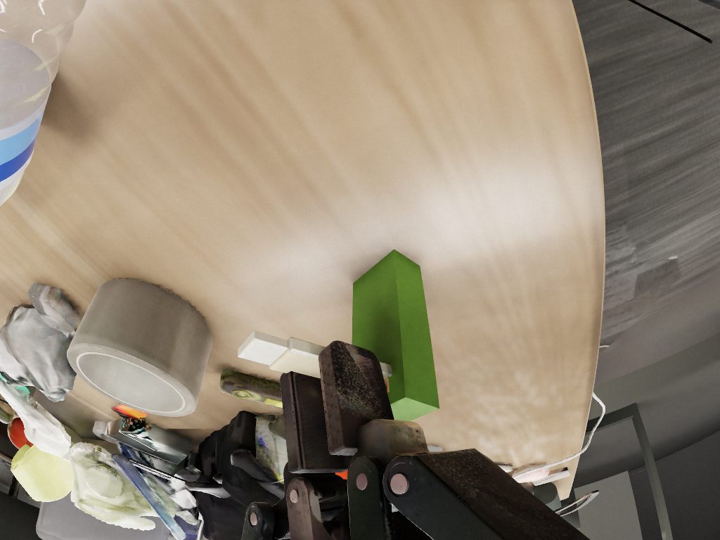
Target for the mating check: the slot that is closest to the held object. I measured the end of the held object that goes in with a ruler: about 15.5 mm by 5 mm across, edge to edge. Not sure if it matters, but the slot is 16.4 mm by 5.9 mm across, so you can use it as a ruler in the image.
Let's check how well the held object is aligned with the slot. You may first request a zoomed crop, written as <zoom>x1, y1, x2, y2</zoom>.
<zoom>230, 270, 440, 480</zoom>
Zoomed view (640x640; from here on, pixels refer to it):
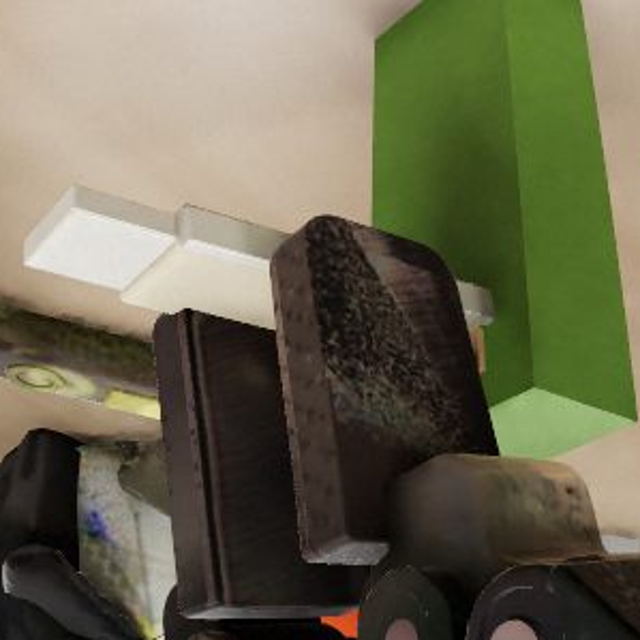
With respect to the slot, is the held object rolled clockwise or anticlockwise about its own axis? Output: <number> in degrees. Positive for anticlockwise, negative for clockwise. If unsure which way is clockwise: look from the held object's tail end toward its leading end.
6
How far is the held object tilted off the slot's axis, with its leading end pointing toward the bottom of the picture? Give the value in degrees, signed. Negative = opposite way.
-7
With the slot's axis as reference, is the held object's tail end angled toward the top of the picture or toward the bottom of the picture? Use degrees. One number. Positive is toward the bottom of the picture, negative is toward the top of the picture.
7
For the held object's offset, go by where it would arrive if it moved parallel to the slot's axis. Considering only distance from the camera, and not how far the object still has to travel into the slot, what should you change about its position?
Move it farther from the camera
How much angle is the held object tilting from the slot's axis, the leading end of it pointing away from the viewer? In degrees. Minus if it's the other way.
5
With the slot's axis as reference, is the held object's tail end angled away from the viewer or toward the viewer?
toward
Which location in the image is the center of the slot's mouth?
[434, 371]
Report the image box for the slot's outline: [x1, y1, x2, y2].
[393, 332, 478, 405]
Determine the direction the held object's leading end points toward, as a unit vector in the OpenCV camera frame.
[0.76, 0.34, 0.56]
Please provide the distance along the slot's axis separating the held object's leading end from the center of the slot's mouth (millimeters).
0
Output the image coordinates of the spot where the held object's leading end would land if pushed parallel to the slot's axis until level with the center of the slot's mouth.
[454, 330]
